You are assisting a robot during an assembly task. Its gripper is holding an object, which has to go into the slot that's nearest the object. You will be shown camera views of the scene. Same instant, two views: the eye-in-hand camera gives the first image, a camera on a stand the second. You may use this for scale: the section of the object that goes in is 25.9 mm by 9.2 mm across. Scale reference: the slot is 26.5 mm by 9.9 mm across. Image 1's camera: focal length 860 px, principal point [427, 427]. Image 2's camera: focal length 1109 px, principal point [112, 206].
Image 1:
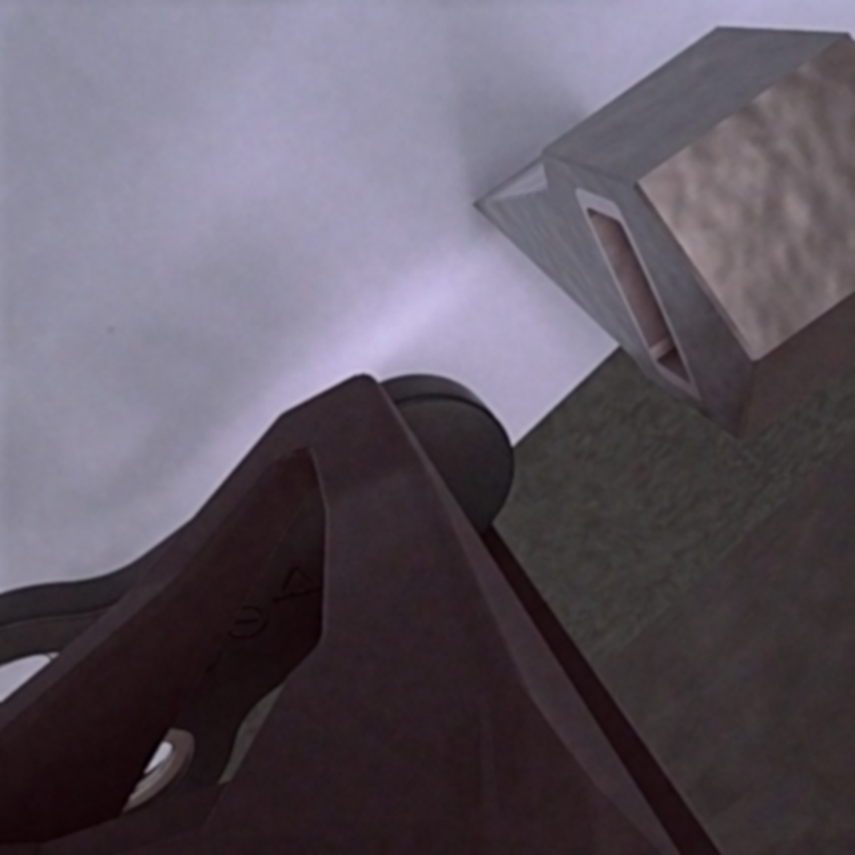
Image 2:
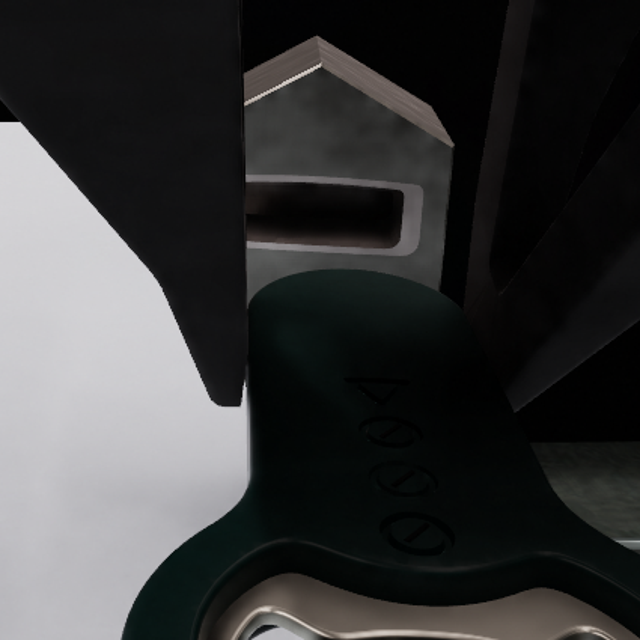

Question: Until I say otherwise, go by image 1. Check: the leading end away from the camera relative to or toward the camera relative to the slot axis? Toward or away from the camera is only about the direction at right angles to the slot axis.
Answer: Away

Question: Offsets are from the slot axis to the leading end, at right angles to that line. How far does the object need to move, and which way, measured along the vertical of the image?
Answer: 1.2 mm toward the top

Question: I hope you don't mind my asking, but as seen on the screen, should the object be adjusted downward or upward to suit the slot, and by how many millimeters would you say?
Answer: Upward, 1.2 mm

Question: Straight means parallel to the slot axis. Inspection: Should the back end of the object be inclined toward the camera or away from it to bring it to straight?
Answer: The back end should be inclined 3° toward the camera.

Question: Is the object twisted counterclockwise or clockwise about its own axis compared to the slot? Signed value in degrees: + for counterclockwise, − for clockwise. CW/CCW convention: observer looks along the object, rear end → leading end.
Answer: 1
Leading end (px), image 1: [493, 413]
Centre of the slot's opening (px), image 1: [640, 298]
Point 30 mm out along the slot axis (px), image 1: [450, 432]
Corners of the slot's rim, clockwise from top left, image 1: [582, 204], [623, 222], [695, 387], [654, 360]
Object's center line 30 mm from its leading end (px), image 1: [314, 544]
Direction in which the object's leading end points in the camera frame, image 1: [0.81, -0.59, -0.03]
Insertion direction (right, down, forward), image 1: [0.82, -0.58, 0.02]
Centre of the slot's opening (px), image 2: [312, 214]
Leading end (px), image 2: [345, 298]
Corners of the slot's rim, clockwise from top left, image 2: [224, 178], [405, 187], [399, 250], [222, 240]
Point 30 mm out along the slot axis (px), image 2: [317, 285]
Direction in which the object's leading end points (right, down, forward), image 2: [0.11, -0.32, 0.94]
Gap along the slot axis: 23.6 mm
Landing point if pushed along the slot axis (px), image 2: [337, 240]
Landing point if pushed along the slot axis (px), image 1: [635, 312]
